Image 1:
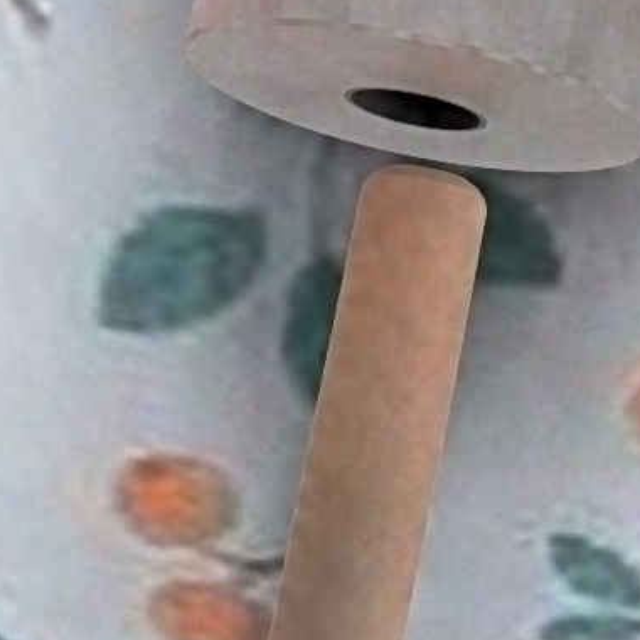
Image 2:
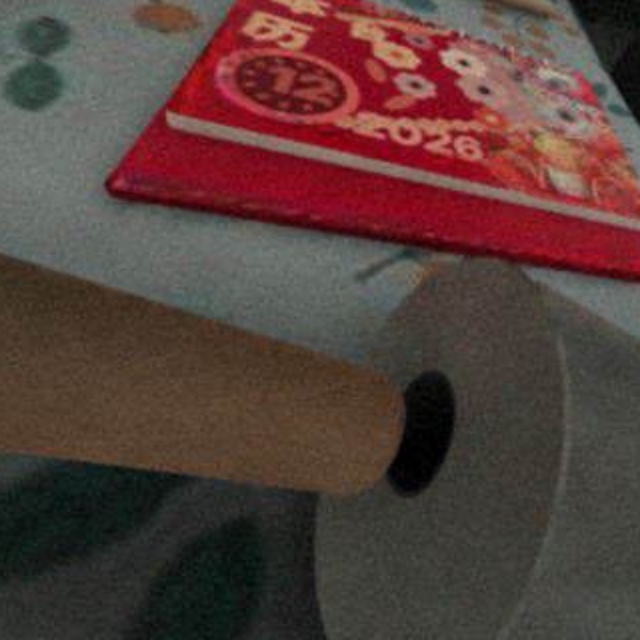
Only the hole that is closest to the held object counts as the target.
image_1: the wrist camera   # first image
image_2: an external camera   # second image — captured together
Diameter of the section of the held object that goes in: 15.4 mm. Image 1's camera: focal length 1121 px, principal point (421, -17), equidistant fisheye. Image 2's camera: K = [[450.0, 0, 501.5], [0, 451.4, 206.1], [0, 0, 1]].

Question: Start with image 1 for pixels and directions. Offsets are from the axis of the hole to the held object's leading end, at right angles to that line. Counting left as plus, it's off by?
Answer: -3 mm
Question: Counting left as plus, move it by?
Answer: 3 mm
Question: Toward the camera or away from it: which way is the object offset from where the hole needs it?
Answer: Toward
